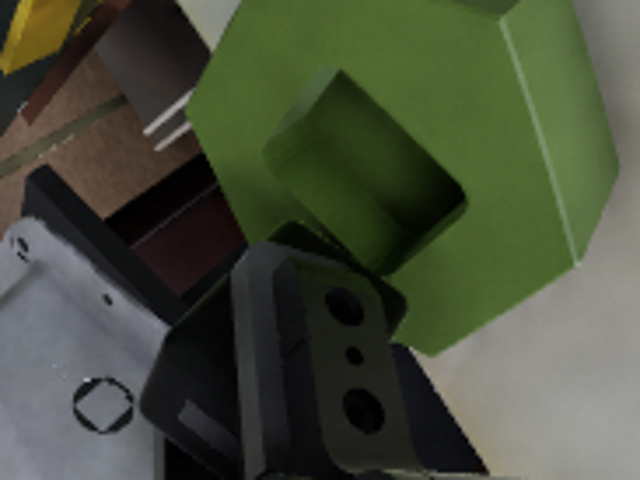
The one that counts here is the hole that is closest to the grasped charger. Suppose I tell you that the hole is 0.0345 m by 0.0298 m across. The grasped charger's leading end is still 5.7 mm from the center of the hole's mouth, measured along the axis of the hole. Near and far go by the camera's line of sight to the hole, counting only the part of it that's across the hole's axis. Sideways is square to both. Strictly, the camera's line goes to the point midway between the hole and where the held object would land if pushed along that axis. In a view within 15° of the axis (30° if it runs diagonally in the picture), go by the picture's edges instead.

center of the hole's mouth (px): [357, 177]
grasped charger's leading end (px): [328, 292]
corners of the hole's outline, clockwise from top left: [326, 55], [477, 202], [382, 283], [255, 157]
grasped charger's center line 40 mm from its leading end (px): [220, 426]
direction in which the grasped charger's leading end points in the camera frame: [0.46, -0.42, 0.78]
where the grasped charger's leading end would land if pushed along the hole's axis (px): [344, 276]
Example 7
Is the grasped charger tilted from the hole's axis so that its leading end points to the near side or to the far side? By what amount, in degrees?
far side, 10 degrees
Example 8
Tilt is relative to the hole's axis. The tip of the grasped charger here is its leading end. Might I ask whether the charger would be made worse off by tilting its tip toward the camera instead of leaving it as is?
No
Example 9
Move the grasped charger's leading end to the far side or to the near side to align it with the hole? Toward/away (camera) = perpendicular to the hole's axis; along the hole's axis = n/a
near side
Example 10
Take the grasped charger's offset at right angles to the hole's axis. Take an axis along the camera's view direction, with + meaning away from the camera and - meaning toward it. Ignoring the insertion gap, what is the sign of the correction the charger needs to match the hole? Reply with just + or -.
-
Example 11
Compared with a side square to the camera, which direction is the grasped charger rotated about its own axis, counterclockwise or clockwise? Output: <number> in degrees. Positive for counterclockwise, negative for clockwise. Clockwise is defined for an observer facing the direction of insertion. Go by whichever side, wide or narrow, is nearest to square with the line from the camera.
3
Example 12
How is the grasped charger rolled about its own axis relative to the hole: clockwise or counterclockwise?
counterclockwise
